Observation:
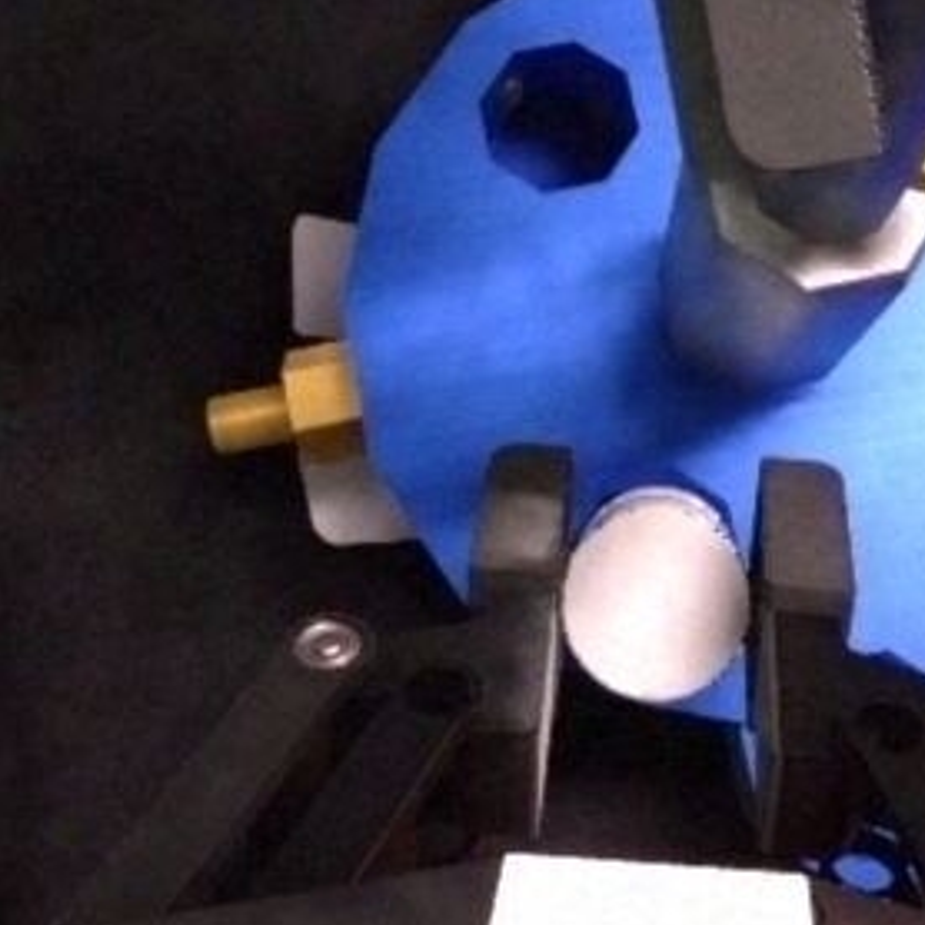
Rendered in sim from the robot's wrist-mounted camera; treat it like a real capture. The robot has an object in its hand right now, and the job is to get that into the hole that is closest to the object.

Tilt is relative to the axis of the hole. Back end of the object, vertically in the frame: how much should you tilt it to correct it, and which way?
10°, up
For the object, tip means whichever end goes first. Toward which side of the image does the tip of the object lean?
Right
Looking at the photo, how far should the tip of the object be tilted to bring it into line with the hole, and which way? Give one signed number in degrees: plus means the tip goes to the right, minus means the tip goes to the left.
-3°
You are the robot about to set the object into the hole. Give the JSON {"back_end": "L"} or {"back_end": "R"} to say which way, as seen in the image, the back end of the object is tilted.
{"back_end": "L"}
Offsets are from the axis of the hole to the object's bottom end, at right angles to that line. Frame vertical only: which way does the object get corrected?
Toward the top
